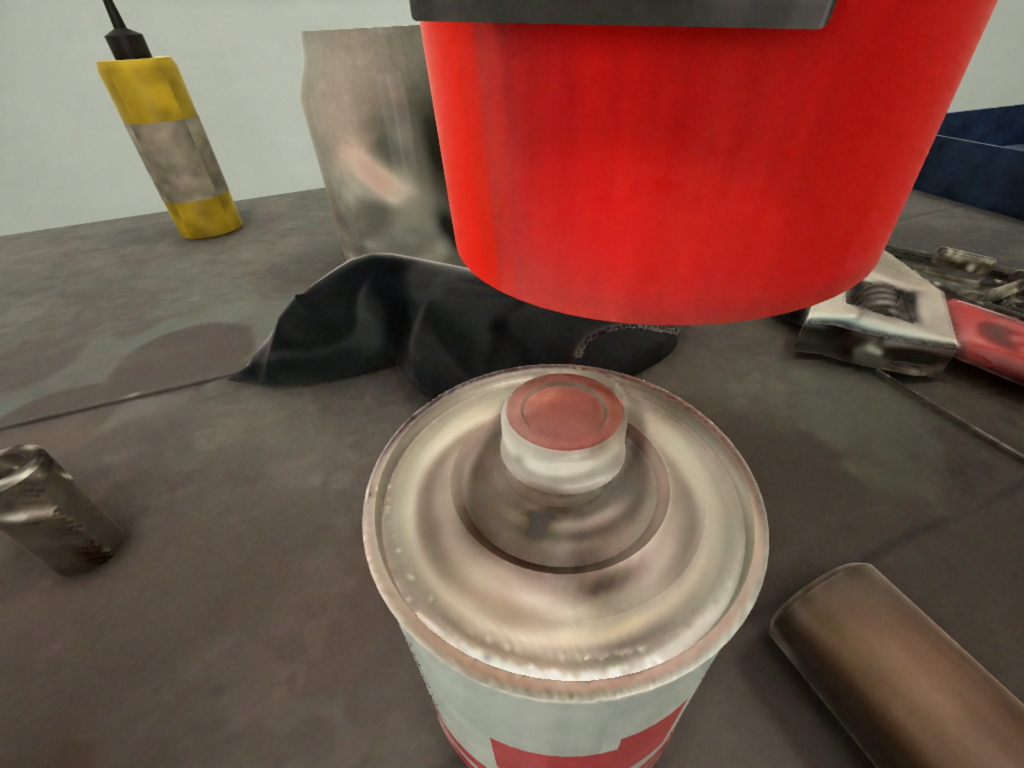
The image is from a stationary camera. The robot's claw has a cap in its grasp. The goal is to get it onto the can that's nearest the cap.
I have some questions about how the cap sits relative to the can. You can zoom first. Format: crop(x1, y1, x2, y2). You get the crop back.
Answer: crop(320, 0, 910, 590)
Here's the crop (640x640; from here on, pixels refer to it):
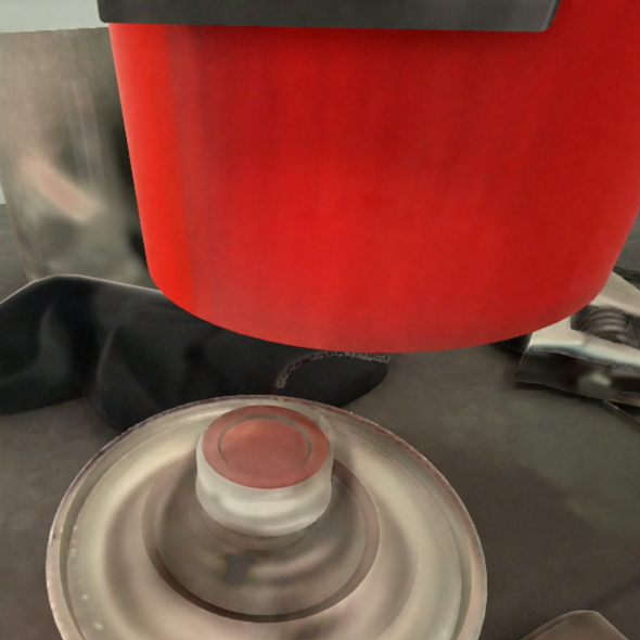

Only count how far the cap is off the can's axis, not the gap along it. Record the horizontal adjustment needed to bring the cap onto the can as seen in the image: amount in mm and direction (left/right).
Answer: 10.4 mm left

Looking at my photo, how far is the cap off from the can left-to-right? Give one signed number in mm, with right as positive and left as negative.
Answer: +10.4 mm

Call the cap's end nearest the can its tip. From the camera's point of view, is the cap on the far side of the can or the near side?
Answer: The far side

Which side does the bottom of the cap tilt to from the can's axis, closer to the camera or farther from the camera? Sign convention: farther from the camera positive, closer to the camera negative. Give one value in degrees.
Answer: 3

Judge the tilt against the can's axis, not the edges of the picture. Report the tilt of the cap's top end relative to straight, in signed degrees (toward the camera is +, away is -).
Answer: +3°

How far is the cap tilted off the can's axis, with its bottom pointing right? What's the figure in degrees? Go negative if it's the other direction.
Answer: 2

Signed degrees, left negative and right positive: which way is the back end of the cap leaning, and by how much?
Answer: -2°

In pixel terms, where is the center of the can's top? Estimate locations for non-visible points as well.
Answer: [263, 442]

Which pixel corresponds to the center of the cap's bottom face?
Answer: [356, 234]

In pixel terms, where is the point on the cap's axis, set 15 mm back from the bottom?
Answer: [371, 104]

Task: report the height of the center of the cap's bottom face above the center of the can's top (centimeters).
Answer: 2.99

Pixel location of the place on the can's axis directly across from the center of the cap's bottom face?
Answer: [270, 260]

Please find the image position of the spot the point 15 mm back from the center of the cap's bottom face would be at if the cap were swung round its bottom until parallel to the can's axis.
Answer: [375, 102]

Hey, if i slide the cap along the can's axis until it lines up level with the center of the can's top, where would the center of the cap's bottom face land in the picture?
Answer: [331, 410]

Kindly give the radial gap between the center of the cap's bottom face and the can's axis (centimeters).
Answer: 1.44
